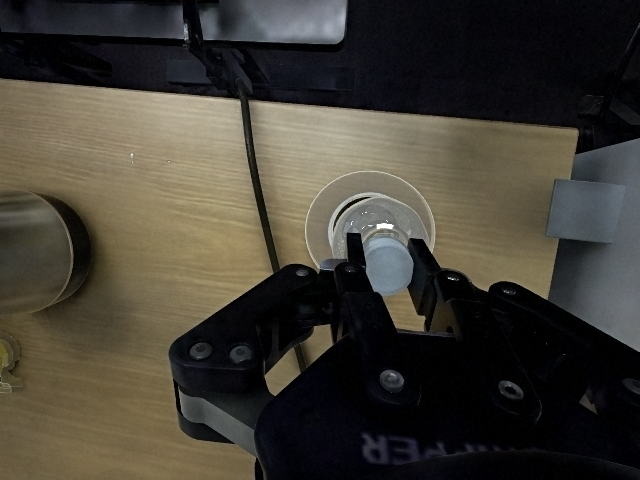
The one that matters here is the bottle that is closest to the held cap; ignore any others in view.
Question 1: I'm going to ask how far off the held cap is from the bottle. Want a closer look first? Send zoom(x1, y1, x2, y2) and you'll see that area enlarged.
zoom(340, 210, 440, 310)
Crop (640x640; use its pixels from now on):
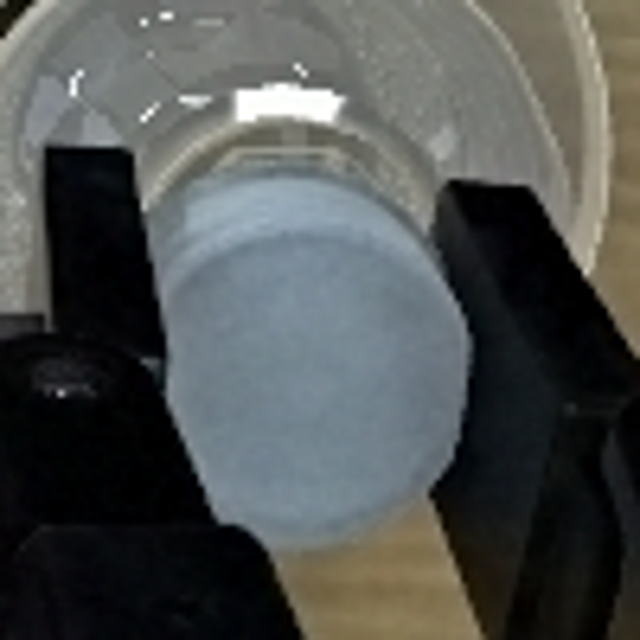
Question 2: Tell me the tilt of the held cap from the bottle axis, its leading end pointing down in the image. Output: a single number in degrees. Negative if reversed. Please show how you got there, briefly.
Leading end at (270, 337)
10 mm back along its center line: (291, 381)
If it were straight, that would be at (281, 357)
The difference has a component of 23.4 px down in the image
At about 13.35 px/mm, that's 23.4 / 13.35 = 1.8 mm
Its rear end leans asin(1.8 / 10) = 10° that way, so its leading end points up in the image
So: -10
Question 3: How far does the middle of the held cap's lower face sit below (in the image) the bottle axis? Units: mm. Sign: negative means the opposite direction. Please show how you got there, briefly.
Leading end at (270, 337), bottle at (293, 279)
Gap along the axis ≈ 5.5 mm
Pushed straight on, it lands at (264, 327)
Its miss has a component of 48.6 px down in the image
Scale that way ≈ 12.21 px/mm
Offset = 48.6 / 12.21 = 4.0 mm
So: 4.0
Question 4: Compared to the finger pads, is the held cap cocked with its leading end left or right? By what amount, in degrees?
0 deg
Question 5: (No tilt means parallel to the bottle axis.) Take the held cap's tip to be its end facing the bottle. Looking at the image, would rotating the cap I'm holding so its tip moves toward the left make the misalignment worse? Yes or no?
Yes
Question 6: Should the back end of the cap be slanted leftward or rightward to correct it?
It should be slanted leftward.
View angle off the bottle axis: 9 deg
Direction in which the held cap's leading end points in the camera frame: [0.03, -0.26, 0.97]
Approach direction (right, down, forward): [0.11, -0.08, 0.99]
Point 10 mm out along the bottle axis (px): (305, 295)
